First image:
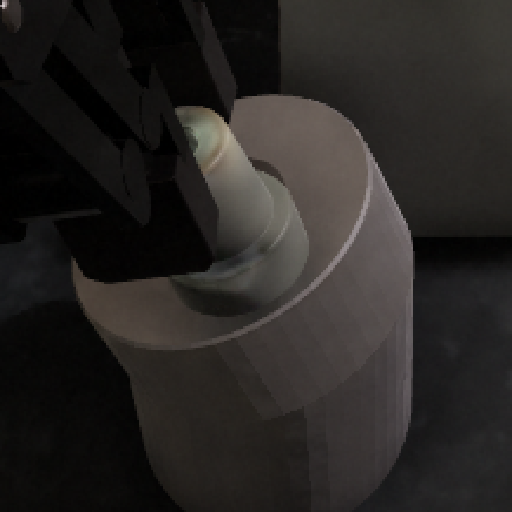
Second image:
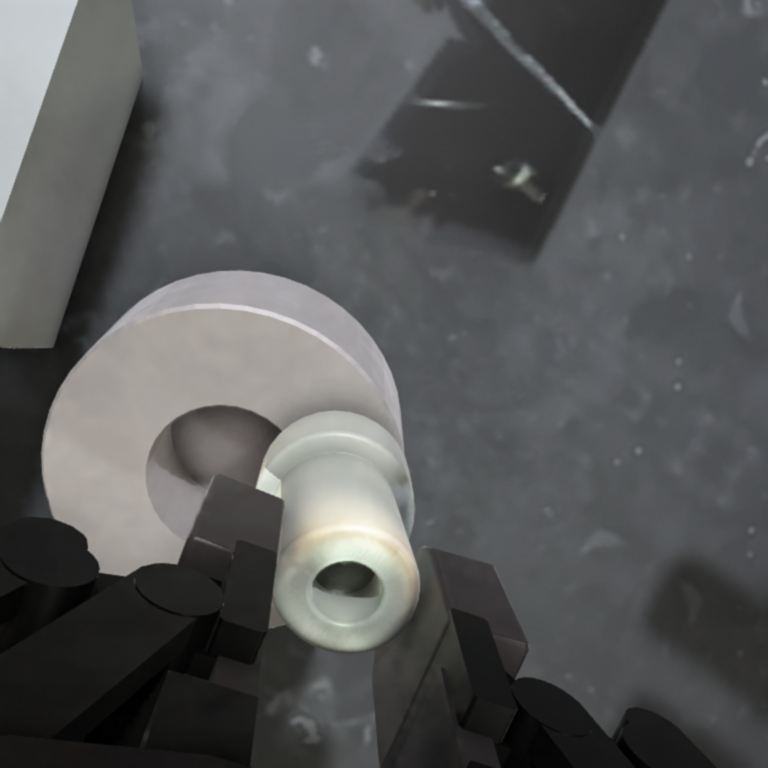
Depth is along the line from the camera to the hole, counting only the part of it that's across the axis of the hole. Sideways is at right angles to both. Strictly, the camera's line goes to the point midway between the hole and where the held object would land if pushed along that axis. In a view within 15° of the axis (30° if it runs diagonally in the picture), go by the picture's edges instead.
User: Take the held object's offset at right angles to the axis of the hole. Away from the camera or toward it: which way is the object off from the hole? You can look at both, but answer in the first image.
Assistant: toward

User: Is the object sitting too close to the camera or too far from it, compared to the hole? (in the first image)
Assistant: Too close

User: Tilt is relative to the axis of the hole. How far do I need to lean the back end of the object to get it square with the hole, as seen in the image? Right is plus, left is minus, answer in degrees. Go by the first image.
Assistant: -6°

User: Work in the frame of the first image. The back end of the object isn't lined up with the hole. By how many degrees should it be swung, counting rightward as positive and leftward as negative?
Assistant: -6°

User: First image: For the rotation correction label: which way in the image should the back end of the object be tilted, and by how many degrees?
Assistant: Left, 6°
